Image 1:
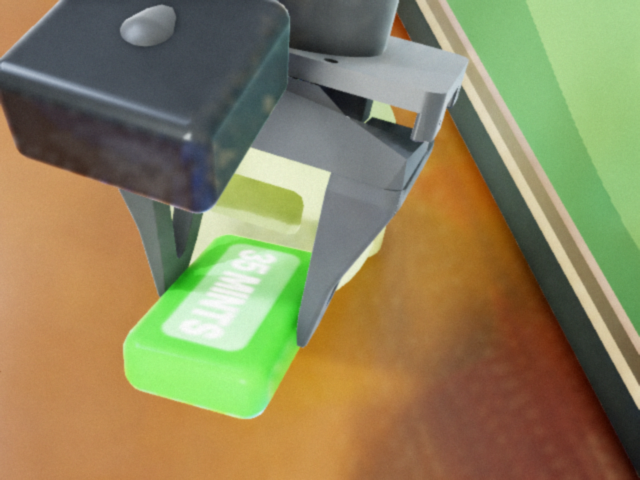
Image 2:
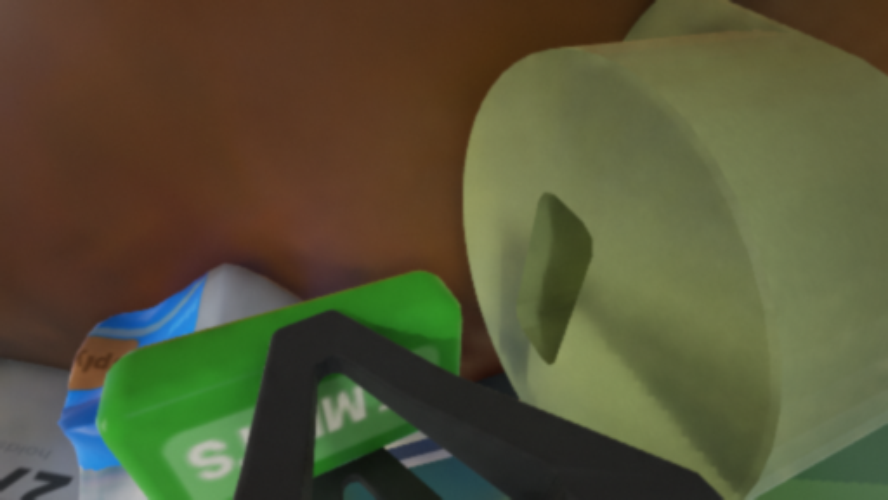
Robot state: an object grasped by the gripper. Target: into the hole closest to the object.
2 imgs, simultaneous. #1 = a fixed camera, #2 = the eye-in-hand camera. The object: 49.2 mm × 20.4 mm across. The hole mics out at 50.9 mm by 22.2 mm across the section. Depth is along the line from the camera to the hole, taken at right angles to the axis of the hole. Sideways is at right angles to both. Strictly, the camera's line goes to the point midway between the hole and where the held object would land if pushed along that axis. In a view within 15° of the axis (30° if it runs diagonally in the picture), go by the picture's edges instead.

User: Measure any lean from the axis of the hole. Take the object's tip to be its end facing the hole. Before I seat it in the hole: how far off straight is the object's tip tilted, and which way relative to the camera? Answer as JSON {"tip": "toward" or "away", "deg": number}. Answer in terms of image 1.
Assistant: {"tip": "away", "deg": 3}
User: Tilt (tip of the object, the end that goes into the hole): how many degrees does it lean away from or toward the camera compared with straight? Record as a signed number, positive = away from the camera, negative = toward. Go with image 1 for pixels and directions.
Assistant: 3°
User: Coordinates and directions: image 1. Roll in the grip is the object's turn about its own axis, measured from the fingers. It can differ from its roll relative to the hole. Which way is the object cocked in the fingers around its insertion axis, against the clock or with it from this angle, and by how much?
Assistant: Against the clock, 7°
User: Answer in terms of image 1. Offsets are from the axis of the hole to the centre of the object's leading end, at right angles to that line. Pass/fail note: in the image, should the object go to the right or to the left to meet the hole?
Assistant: To the left
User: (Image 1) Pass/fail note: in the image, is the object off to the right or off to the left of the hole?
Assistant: Off to the right
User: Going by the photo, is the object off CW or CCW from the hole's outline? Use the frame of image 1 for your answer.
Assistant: It's off 7° CCW.
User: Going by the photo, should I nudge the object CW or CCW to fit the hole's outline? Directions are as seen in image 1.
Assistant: Nudge it 7° CW.
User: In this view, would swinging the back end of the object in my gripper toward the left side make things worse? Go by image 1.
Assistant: Yes
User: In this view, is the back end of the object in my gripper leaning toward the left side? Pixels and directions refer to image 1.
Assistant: Yes
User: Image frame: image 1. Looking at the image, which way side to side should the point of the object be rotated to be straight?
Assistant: Left
